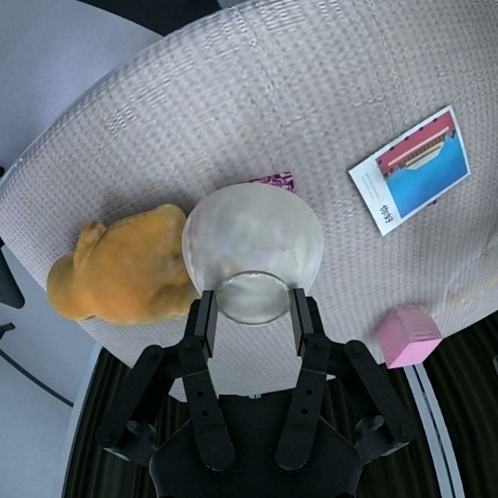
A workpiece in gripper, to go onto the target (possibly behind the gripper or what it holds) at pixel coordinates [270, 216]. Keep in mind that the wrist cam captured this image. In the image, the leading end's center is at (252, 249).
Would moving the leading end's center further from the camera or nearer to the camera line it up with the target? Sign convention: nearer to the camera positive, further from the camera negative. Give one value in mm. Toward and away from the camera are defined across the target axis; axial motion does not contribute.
-5.2

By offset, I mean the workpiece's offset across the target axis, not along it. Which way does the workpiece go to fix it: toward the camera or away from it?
Away from the camera, 5.2 mm.

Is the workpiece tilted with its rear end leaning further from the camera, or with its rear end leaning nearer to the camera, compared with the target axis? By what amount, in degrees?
2 degrees nearer
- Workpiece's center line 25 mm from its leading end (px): (253, 268)
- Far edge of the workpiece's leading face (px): (257, 300)
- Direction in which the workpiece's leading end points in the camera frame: [0.00, -0.56, 0.83]
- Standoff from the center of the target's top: 62.6 mm
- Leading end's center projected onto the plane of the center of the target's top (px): (252, 213)
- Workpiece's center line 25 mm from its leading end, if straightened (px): (253, 269)
